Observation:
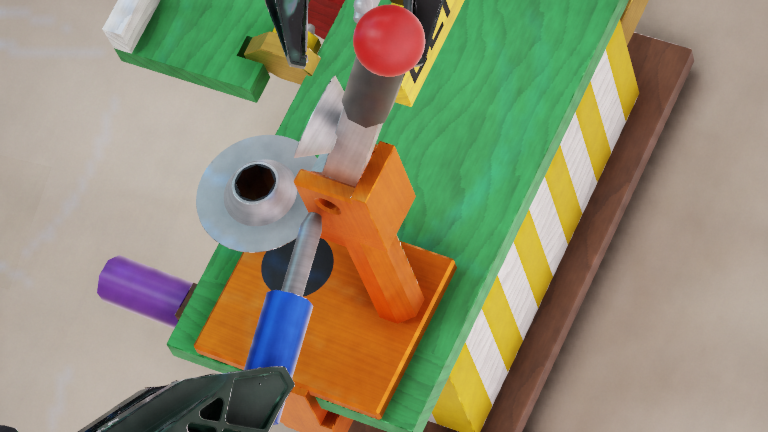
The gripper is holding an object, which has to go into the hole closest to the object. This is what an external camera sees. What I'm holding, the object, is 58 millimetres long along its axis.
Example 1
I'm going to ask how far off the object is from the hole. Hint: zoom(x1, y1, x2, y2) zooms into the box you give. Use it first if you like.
zoom(220, 160, 380, 320)
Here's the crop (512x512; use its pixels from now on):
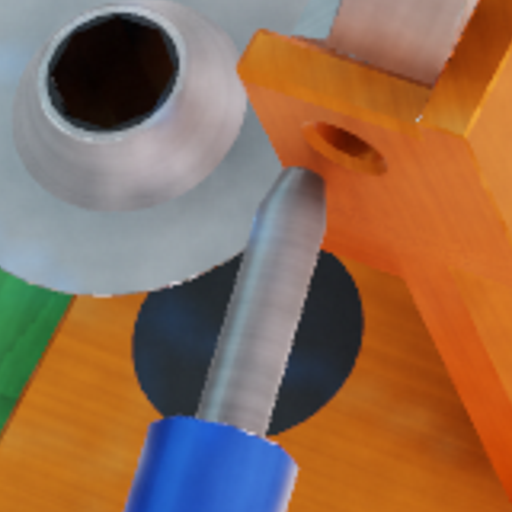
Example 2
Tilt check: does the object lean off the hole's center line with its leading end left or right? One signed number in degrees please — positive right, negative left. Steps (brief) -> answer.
Leading end at [305, 172]
20 mm back along its center line: [239, 393]
If it were straight, that would be at [203, 374]
The difference has a component of 40.9 px right
At about 11.96 px/mm, that's 40.9 / 11.96 = 3.4 mm
Its tail end leans asin(3.4 / 20) = 10° that way, so its leading end points left
Answer: -10
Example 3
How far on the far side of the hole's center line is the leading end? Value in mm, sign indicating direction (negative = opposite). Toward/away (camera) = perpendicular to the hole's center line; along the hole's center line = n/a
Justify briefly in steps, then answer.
Leading end at [305, 172], hole at [344, 147]
Gap along the axis ≈ 0.9 mm
Pushed straight in, it lands at [309, 163]
Its miss has a component of 30.3 px away from the camera
Scale that way ≈ 3.92 px/mm
Offset = 30.3 / 3.92 = 7.7 mm
Answer: 7.7
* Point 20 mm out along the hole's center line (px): [242, 350]
